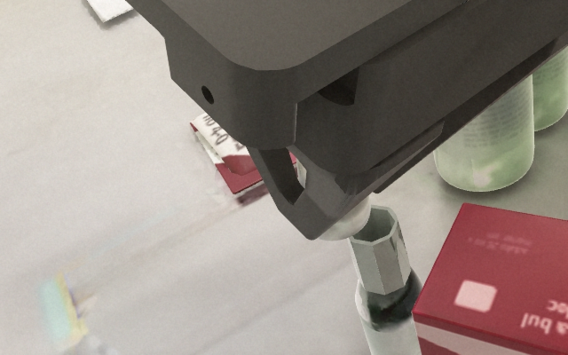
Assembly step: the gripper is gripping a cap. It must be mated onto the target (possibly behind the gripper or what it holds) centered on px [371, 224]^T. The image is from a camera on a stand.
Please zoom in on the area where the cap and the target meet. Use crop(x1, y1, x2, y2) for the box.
crop(260, 150, 420, 310)
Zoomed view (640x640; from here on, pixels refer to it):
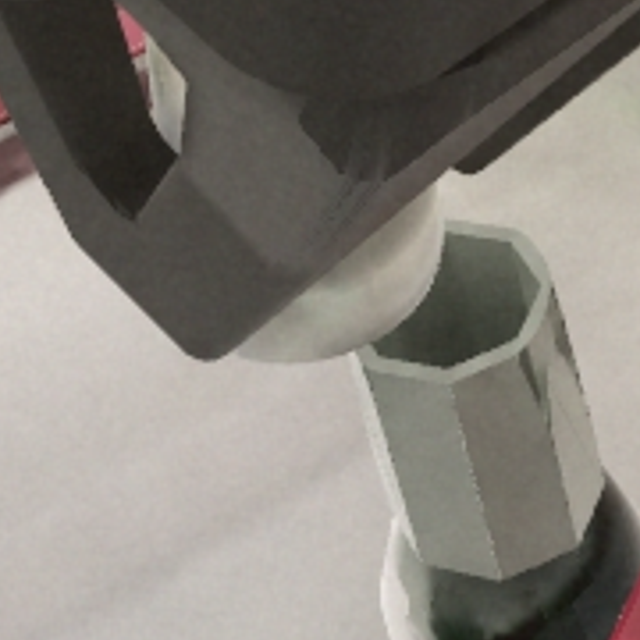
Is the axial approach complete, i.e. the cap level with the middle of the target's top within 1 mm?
no
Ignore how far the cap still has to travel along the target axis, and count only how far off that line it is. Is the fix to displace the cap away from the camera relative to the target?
Yes
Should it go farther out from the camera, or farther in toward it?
Farther out from the camera, 6.2 mm.
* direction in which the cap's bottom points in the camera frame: [0.14, 0.76, 0.64]
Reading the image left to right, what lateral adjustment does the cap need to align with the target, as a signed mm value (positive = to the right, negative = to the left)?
+9.2 mm
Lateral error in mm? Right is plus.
-9.2 mm
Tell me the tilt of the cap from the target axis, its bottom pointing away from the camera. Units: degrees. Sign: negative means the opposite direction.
1
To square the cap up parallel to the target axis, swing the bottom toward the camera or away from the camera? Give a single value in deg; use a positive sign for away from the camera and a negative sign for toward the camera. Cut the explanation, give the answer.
-1
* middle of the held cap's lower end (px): (302, 255)
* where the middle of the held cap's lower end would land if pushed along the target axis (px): (342, 387)
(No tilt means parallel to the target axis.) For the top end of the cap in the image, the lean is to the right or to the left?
right
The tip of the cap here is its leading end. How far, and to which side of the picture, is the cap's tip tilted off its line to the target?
7° to the left
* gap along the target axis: 14.1 mm
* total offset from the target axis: 11.1 mm
